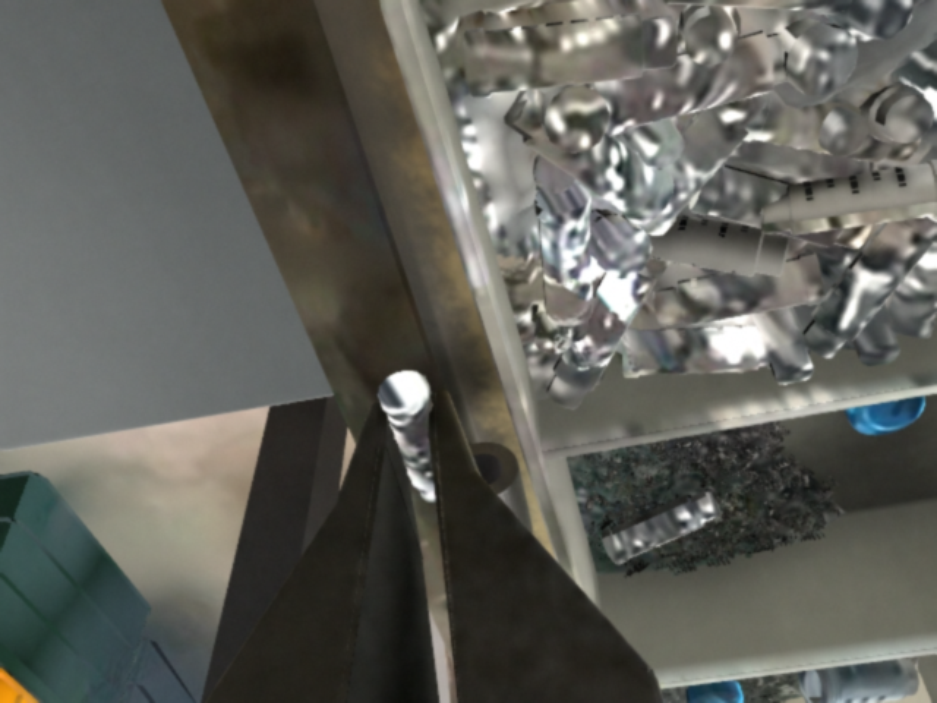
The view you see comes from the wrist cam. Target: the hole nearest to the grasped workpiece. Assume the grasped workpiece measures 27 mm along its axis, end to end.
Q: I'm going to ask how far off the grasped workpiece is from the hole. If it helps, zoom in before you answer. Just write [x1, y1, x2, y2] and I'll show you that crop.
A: [270, 360, 520, 610]
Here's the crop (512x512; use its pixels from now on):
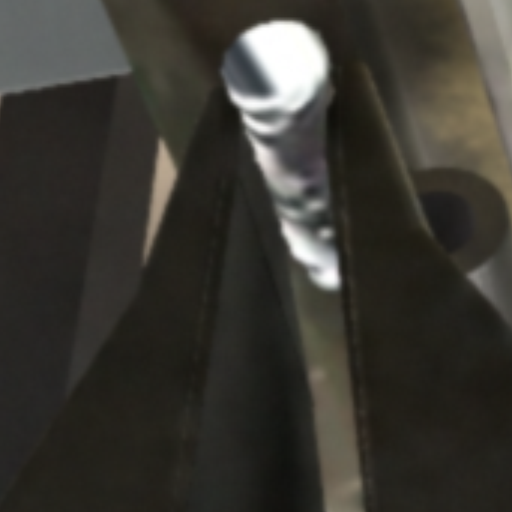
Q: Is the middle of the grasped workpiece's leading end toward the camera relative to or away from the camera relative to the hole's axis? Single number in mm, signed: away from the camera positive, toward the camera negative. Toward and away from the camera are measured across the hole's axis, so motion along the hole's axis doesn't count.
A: -5.9
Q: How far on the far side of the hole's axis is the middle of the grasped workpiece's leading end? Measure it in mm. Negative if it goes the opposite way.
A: -5.9
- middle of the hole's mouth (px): (431, 225)
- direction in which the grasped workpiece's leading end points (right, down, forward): [0.19, 0.74, 0.65]
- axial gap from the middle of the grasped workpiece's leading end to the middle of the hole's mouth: 4.6 mm
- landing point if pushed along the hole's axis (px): (352, 297)
